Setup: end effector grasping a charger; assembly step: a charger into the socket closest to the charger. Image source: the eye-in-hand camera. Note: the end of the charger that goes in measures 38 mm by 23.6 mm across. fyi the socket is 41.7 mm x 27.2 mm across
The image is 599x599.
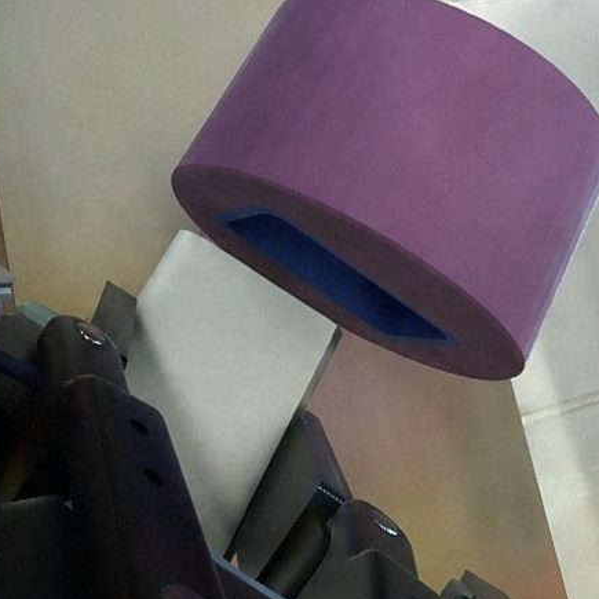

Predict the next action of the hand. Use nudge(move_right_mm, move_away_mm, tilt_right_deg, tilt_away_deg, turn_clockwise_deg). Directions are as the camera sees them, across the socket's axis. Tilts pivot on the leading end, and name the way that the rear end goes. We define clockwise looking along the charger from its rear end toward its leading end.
nudge(12.7, -12.8, -1, 3, 12)
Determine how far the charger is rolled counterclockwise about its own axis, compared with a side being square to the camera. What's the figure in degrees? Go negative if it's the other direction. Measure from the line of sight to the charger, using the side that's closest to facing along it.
-5
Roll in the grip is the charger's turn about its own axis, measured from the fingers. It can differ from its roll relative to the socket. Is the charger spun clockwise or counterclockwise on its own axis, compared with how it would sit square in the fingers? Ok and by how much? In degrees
Counterclockwise, 8 degrees
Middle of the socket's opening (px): [332, 278]
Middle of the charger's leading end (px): [253, 285]
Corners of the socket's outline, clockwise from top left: [222, 222], [271, 210], [457, 341], [383, 334]
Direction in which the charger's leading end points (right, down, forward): [0.50, -0.78, 0.38]
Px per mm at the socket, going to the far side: 1.3
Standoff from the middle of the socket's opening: 6.4 mm
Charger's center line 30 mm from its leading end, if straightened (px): [176, 419]
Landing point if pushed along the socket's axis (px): [268, 259]
